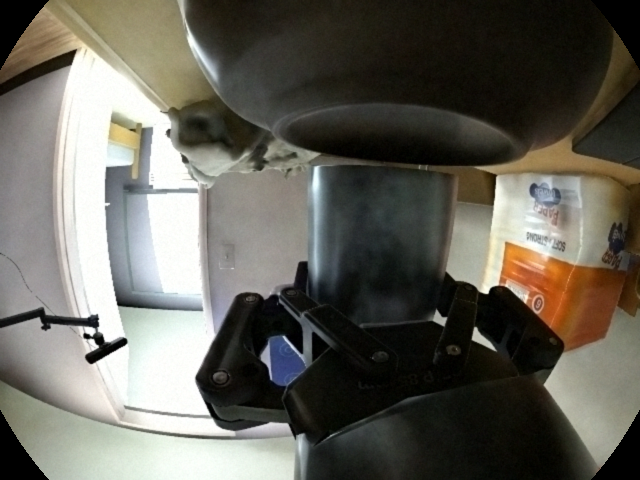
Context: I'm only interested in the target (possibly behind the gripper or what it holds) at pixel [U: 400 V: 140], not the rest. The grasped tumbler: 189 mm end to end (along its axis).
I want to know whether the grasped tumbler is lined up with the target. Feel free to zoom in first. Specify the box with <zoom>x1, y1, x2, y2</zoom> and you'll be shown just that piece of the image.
<zoom>250, 50, 620, 420</zoom>
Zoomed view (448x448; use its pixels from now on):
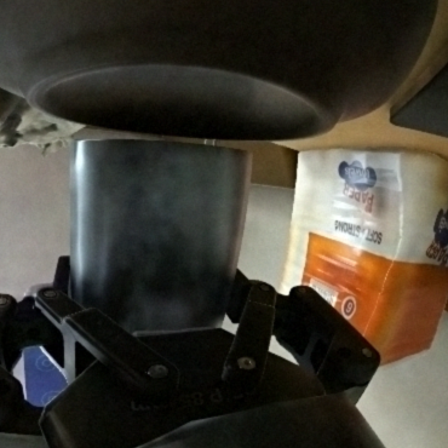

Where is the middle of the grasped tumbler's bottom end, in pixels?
(161, 144)

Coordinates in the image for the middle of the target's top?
(181, 109)

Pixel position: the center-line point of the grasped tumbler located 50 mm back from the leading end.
(154, 252)

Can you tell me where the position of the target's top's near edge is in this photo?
(190, 58)

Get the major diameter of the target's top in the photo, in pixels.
271 px

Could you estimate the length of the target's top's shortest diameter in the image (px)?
70 px

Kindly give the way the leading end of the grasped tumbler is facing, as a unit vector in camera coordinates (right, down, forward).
[0.02, -0.97, -0.26]

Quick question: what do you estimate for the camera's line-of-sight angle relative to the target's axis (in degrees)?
77°

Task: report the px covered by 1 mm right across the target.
2.9

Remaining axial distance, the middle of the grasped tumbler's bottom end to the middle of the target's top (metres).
0.010 m

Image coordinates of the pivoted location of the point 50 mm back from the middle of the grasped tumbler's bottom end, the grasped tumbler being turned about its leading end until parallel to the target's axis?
(151, 254)

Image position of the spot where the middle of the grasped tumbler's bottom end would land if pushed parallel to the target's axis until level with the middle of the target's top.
(162, 123)

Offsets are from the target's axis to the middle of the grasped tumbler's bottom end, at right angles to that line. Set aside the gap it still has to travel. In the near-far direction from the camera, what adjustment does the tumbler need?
Move it nearer the camera.

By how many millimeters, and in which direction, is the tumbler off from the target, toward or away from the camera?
31 mm away from the camera

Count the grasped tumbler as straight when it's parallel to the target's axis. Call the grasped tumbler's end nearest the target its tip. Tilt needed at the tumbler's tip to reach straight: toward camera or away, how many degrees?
Away, 5°

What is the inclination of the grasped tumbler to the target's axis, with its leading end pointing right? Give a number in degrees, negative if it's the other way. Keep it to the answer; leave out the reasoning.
-1

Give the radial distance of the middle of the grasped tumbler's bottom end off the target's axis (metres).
0.032 m
